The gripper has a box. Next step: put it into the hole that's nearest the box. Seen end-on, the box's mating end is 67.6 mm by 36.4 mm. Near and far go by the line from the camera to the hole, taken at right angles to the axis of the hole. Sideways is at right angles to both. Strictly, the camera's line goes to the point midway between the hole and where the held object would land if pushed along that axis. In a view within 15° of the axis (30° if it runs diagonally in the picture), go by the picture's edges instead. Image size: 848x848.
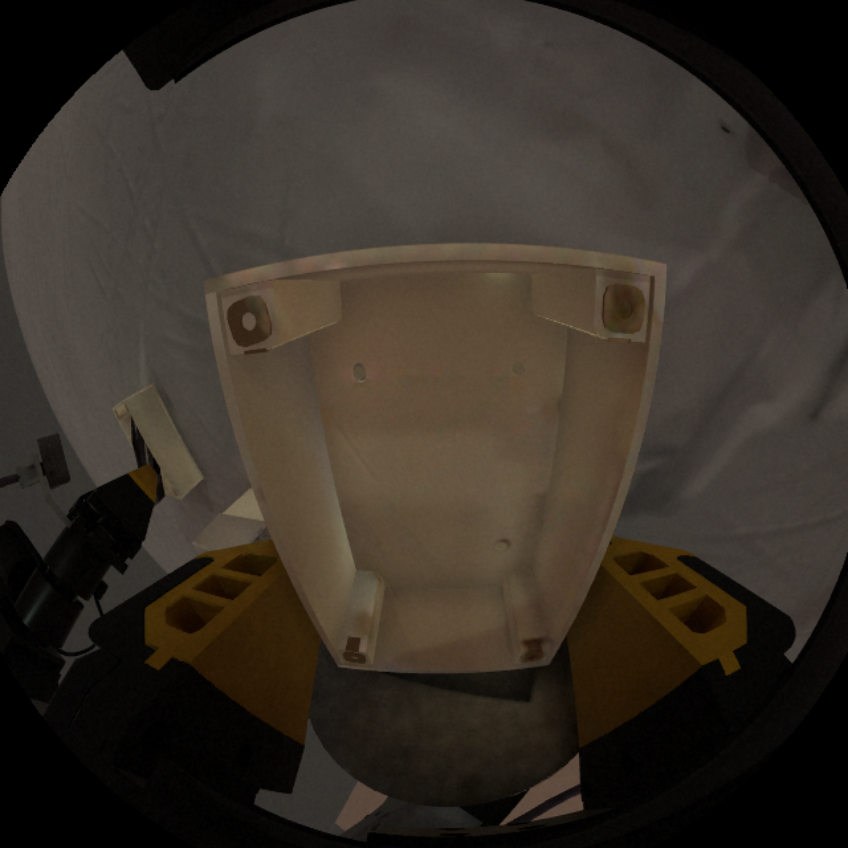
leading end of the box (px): (443, 627)
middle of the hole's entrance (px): (448, 643)
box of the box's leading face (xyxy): [338, 582, 548, 666]
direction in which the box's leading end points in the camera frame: [0.05, 0.89, 0.45]
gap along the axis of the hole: 14.0 mm
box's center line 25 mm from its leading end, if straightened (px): (421, 589)
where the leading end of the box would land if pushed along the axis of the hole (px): (453, 643)
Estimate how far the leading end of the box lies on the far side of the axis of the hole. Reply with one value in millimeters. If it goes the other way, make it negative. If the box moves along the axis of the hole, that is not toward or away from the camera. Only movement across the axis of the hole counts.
-0.9
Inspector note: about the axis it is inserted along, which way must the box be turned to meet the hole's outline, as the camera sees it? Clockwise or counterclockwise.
clockwise
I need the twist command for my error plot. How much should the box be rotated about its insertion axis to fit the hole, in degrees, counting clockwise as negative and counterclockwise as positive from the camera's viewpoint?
-18°
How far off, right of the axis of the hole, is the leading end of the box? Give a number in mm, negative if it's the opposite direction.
1.6
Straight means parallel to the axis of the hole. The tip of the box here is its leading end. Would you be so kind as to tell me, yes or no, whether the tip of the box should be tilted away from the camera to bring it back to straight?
No
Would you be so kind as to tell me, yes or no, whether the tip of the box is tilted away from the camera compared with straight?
Yes
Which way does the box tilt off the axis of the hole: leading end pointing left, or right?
left
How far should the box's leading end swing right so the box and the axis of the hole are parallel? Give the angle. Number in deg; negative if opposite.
13
